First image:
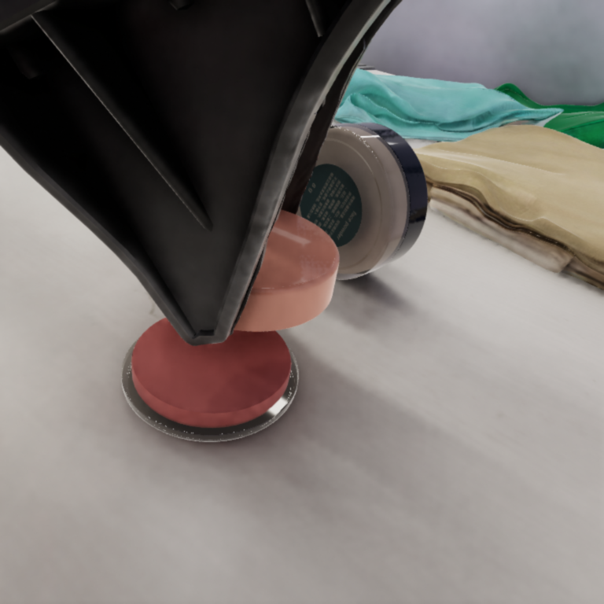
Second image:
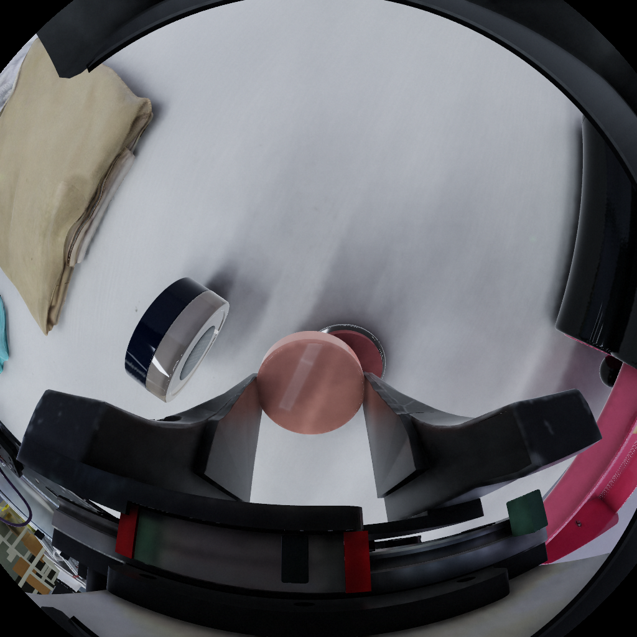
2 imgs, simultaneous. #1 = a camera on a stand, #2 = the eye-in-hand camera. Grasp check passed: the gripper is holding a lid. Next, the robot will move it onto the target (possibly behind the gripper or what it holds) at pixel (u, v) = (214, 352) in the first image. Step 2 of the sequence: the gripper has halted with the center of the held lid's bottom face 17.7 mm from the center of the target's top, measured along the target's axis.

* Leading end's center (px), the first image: [247, 276]
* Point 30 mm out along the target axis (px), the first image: [219, 270]
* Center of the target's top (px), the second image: [343, 370]
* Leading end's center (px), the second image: [310, 380]
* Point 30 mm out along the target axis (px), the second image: [348, 396]
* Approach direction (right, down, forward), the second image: [0.00, -0.25, 0.97]
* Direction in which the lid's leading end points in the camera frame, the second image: [-0.01, -0.25, 0.97]
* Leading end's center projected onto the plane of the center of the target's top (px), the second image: [311, 366]
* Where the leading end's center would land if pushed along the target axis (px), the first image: [242, 320]
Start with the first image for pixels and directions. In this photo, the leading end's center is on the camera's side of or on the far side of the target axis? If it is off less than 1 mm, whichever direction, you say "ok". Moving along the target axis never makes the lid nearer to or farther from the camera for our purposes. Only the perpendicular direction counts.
Far side
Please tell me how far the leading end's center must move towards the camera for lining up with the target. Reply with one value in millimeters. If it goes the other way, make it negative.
17.8
